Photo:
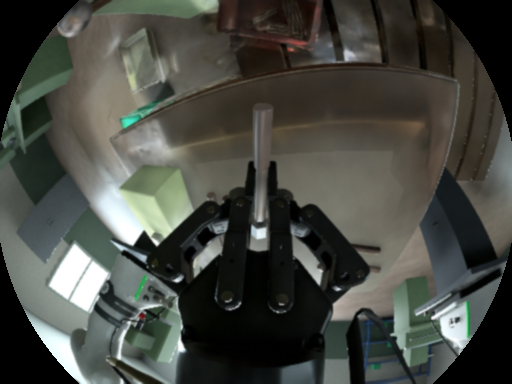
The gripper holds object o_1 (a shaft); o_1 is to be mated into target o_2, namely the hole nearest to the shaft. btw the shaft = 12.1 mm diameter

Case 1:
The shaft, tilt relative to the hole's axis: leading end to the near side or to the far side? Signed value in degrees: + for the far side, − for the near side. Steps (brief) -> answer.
If it were straight, the shaft would be seen about 40° from end-on
It's seen about 31° from end-on
Its tail end leans 40 - 31 = 9° to the near side, so its leading end points to the far side
=> 9
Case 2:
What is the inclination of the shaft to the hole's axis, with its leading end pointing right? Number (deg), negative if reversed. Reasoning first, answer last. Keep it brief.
Leading end at (259, 217)
50 mm back along its center line: (260, 187)
If it were straight, that would be at (260, 182)
The difference has a component of 0.5 px right
At about 1.12 px/mm, that's 0.5 / 1.12 = 0.4 mm
Its tail end leans asin(0.4 / 50) = 0° that way
=> 0
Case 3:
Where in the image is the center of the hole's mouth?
(259, 221)
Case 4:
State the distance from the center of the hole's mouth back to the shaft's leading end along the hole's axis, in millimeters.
11.5 mm
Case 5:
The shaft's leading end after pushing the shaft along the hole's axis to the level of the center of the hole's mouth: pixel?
(259, 224)
